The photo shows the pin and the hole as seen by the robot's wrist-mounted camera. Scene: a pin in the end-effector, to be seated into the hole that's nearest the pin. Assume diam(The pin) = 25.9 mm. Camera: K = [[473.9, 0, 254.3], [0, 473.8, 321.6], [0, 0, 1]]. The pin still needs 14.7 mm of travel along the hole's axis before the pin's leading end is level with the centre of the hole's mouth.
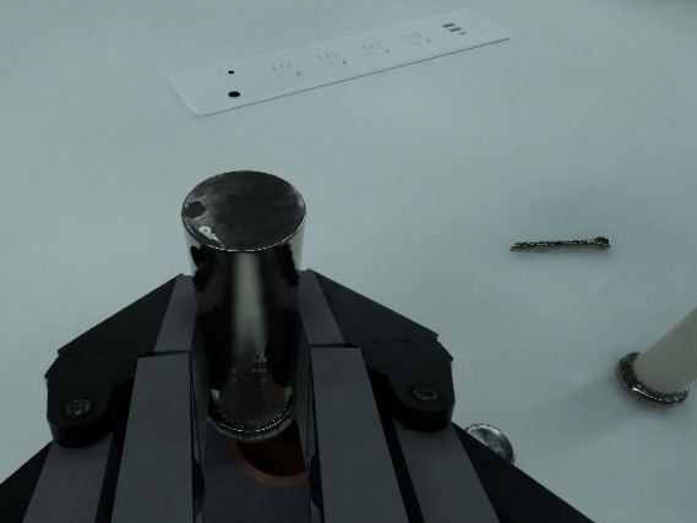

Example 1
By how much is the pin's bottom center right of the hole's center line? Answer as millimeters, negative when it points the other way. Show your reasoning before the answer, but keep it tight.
Bottom at [250, 398], hole at [282, 429]
Gap along the axis ≈ 14.7 mm
Pushed straight in, it lands at [251, 422]
Its miss has a component of 30.8 px left
Scale that way ≈ 3.45 px/mm
Offset = 30.8 / 3.45 = 8.9 mm
Final answer: -8.9
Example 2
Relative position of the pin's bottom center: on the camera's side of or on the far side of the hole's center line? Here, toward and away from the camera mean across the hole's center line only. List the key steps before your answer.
Bottom at [250, 398], hole at [282, 429]
Gap along the axis ≈ 14.7 mm
Pushed straight in, it lands at [251, 422]
Its miss has a component of 6.0 px away from the camera
Scale that way ≈ 3.21 px/mm
Offset = 6.0 / 3.21 = 1.9 mm
Final answer: Far side
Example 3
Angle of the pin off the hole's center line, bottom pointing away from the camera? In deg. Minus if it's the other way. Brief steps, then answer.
Bottom at [250, 398]
50 mm back along its center line: [246, 270]
If it were straight, that would be at [246, 269]
The difference has a component of 1.4 px towards the camera
At about 4.03 px/mm, that's 1.4 / 4.03 = 0.3 mm
Its top leans asin(0.3 / 50) = 0° that way
Final answer: 0
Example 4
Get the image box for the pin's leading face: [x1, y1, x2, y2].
[202, 358, 298, 444]
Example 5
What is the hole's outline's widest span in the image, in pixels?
95
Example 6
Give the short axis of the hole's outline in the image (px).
88
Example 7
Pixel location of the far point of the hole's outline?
[282, 388]
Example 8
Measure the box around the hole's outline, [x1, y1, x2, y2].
[234, 388, 329, 476]
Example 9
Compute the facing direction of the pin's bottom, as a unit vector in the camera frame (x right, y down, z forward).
[0.01, 0.60, 0.80]
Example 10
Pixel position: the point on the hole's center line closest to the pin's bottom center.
[284, 406]
